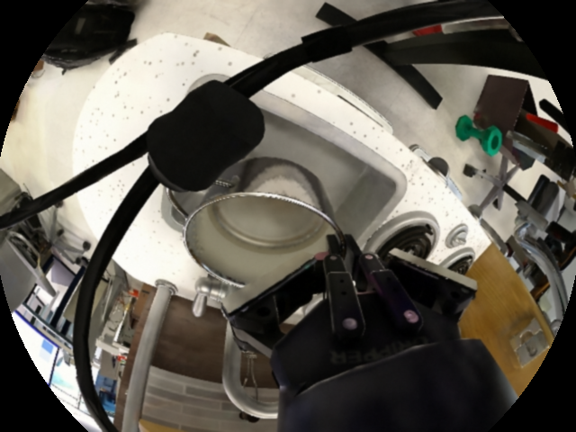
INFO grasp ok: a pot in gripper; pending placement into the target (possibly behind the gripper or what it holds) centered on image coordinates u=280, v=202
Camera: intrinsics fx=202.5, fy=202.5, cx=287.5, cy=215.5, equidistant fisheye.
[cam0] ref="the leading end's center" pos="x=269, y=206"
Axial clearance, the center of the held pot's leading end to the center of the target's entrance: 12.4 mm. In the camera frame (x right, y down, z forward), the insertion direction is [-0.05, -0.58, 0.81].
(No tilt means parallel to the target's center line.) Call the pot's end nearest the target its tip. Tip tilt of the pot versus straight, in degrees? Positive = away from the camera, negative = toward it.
-9°
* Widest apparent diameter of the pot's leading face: 105 px
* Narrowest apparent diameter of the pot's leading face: 80 px
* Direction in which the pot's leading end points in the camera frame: [0.03, -0.69, 0.72]
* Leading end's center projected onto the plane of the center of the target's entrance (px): x=269, y=200

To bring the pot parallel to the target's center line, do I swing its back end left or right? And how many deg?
Right, 4 degrees

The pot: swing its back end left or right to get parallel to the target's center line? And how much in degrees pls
Right, 4 degrees
